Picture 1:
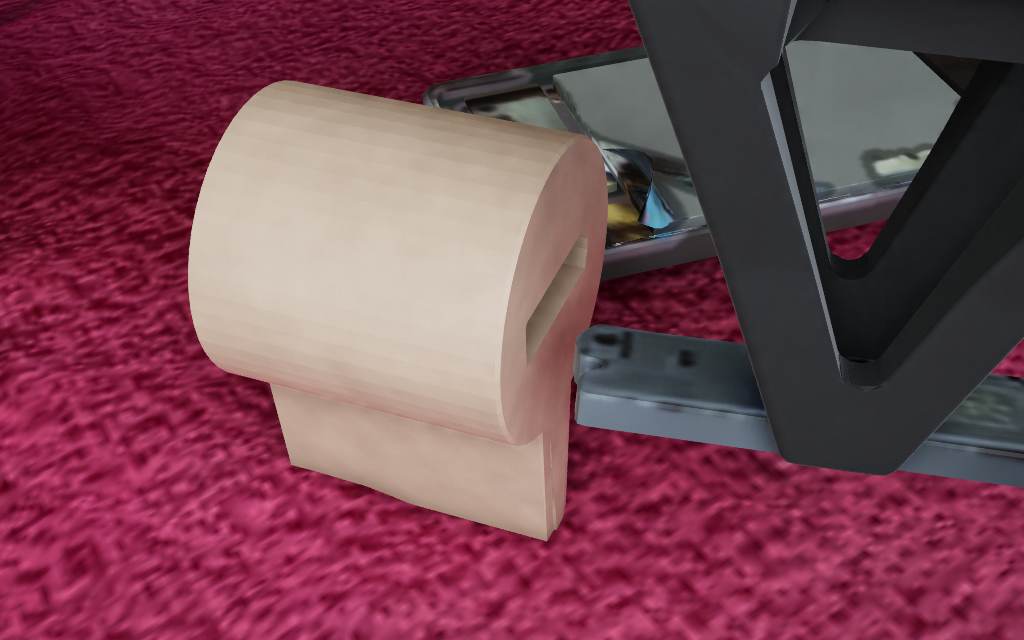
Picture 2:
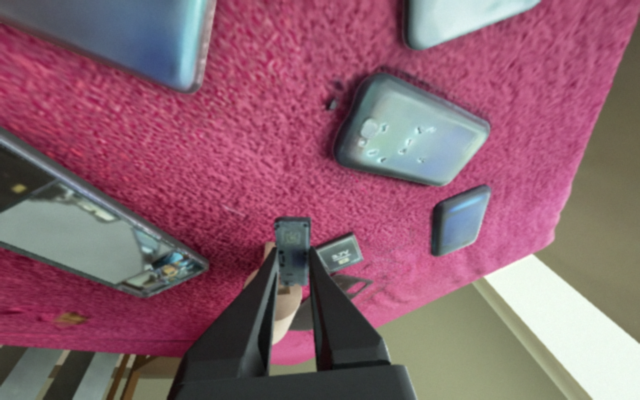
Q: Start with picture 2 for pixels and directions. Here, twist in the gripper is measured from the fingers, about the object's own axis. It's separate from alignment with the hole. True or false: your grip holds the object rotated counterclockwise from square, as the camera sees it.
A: False
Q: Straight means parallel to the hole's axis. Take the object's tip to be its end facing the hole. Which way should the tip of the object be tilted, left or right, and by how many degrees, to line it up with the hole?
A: Left, 14 degrees
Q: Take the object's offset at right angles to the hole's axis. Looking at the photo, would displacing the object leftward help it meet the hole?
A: Yes
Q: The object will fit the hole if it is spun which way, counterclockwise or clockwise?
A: counterclockwise
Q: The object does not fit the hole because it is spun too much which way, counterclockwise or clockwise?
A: clockwise
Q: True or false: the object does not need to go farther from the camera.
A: True
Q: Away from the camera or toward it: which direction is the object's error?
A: Away from the camera.
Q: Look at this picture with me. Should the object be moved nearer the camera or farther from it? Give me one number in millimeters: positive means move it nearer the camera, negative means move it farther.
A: +6.1 mm
